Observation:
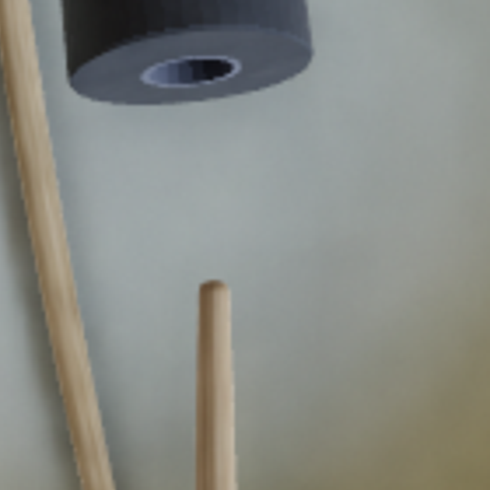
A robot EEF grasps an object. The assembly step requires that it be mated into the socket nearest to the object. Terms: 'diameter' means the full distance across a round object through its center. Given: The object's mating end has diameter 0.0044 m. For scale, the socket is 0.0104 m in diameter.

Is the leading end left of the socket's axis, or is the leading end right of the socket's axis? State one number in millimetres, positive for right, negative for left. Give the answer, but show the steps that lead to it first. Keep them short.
Leading end at (213, 280), socket at (191, 72)
Gap along the axis ≈ 26.5 mm
Pushed straight in, it lands at (189, 67)
Its miss has a component of 1.3 px left
Scale that way ≈ 8.39 px/mm
Offset = 1.3 / 8.39 = 0.2 mm
So: -0.2

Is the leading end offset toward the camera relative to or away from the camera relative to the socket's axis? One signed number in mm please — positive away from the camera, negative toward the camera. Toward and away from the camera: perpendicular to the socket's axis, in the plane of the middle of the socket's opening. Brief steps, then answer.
Leading end at (213, 280), socket at (191, 72)
Gap along the axis ≈ 26.5 mm
Pushed straight in, it lands at (189, 67)
Its miss has a component of 4.8 px toward the camera
Scale that way ≈ 2.4 px/mm
Offset = 4.8 / 2.4 = 2.0 mm
So: -2.0

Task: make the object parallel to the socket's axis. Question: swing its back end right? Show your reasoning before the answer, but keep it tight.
Leading end at (213, 280)
20 mm back along its center line: (215, 446)
If it were straight, that would be at (232, 445)
The difference has a component of 17.6 px left
At about 8.28 px/mm, that's 17.6 / 8.28 = 2.1 mm
Its back end leans asin(2.1 / 20) = 6° that way, so its leading end points right
So: Yes
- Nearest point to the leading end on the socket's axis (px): (215, 280)
